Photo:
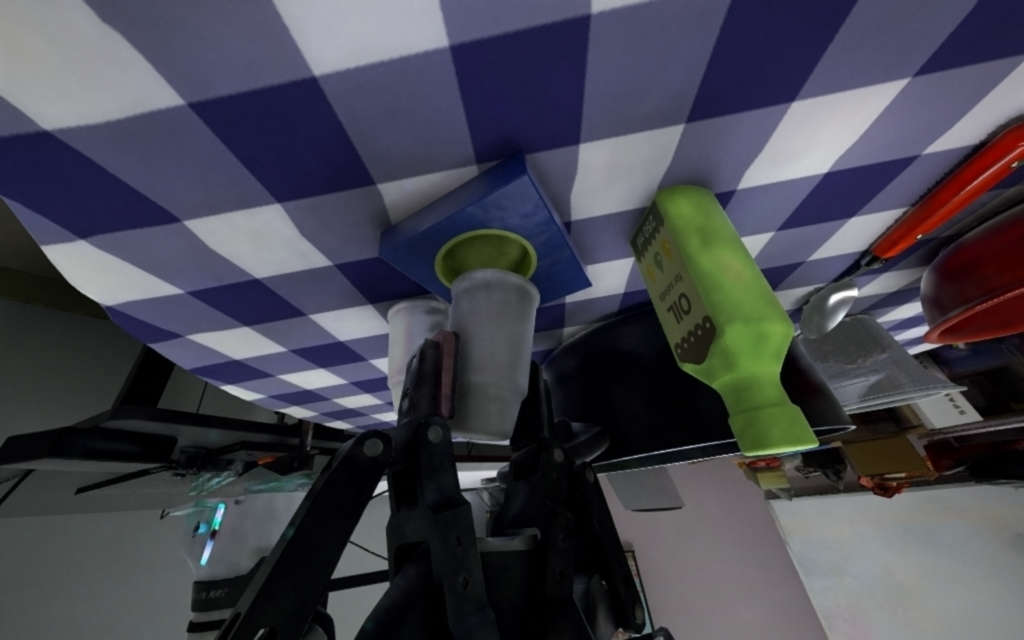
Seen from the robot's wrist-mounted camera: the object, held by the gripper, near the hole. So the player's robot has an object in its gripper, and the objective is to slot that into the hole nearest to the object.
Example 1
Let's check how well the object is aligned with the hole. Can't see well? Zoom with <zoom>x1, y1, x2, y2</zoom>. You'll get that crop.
<zoom>330, 190, 620, 480</zoom>
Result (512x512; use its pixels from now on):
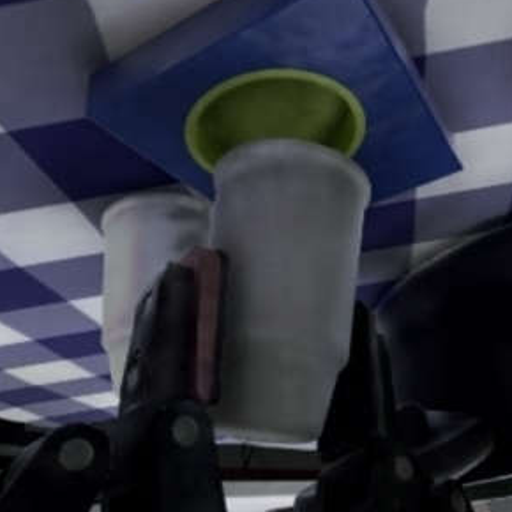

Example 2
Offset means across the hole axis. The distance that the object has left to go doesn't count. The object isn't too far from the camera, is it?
Yes, it is.

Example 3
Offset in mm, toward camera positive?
-5.6 mm

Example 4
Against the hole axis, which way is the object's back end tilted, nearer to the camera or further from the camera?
Further

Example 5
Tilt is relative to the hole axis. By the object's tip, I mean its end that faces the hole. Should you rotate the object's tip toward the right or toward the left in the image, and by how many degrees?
Toward the left, 12°

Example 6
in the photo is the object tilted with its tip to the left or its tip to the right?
right

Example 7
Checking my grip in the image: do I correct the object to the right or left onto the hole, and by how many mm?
Left, 3.0 mm

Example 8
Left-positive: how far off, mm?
-3.0 mm

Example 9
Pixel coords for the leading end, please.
(292, 185)

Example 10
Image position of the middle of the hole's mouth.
(276, 136)

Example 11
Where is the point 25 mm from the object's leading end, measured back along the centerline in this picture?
(282, 263)

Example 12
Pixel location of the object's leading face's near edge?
(287, 137)

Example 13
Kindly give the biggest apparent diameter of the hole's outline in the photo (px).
162 px

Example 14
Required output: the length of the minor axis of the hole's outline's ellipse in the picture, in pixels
105 px

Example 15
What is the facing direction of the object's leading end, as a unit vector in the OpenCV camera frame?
[0.09, -0.88, 0.46]

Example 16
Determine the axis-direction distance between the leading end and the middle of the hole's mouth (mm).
14.2 mm

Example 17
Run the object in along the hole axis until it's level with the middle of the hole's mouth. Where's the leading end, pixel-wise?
(288, 147)
